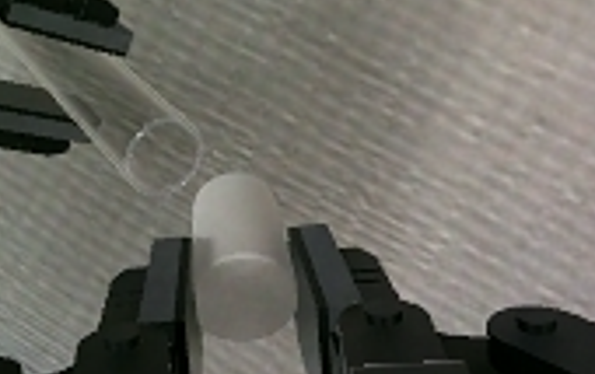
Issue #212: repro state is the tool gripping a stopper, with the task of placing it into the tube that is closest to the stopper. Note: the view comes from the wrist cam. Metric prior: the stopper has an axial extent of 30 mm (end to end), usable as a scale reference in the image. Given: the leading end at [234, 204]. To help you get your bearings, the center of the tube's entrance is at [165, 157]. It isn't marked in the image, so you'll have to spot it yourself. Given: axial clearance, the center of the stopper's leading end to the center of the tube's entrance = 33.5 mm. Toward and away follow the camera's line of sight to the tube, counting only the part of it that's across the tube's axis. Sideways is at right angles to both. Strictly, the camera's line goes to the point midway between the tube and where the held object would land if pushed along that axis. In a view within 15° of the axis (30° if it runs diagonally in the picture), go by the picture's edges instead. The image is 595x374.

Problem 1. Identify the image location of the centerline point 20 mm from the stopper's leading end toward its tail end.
[240, 266]

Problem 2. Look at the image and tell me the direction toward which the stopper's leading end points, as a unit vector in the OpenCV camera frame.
[-0.06, -0.47, 0.88]

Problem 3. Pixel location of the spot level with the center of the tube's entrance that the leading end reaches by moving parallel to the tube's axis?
[163, 136]

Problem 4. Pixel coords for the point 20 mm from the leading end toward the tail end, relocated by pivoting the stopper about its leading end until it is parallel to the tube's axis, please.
[287, 255]

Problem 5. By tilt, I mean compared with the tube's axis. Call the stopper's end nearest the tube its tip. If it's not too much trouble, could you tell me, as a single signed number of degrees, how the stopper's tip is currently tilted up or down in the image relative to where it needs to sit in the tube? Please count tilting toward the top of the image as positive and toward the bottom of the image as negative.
+21°

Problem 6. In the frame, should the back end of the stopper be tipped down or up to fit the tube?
up

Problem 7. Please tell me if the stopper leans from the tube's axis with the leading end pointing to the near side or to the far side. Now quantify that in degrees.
Far side, 15°

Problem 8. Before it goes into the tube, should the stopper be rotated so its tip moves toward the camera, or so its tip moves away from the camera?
It should be rotated so its tip moves toward the camera.

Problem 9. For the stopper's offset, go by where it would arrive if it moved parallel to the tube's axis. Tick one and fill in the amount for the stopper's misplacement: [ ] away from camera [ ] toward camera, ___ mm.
Toward camera, 5 mm

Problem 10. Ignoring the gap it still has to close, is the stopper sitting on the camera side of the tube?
Yes

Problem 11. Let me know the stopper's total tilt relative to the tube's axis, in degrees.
26°
